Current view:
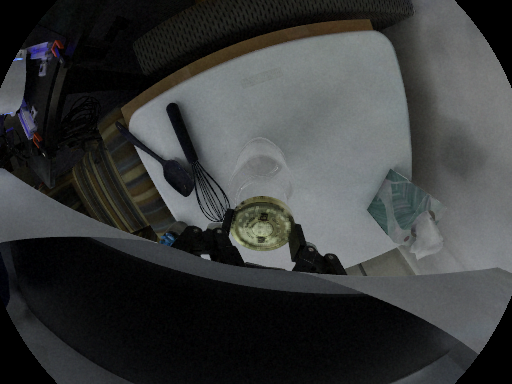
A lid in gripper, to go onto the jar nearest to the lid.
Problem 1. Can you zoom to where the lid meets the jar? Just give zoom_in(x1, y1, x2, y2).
zoom_in(180, 140, 310, 270)
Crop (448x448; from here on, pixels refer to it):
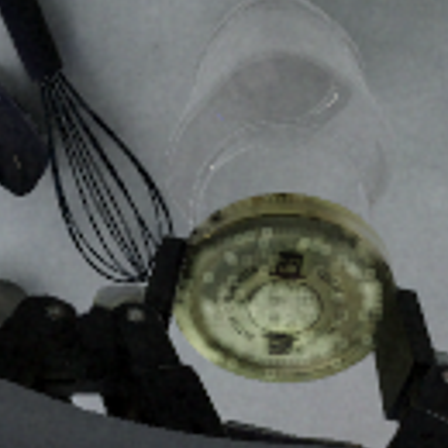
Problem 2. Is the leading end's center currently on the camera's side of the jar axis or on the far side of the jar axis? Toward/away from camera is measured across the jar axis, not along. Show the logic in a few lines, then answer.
Leading end at (284,285), jar at (282,223)
Gap along the axis ≈ 21.6 mm
Pushed straight on, it lands at (283,246)
Its miss has a component of 22.4 px away from the camera
Scale that way ≈ 2.63 px/mm
Offset = 22.4 / 2.63 = 8.5 mm
=> far side
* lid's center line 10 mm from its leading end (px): (283,307)
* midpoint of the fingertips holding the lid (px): (284,278)
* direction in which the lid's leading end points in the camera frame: [0.04, -0.51, 0.86]
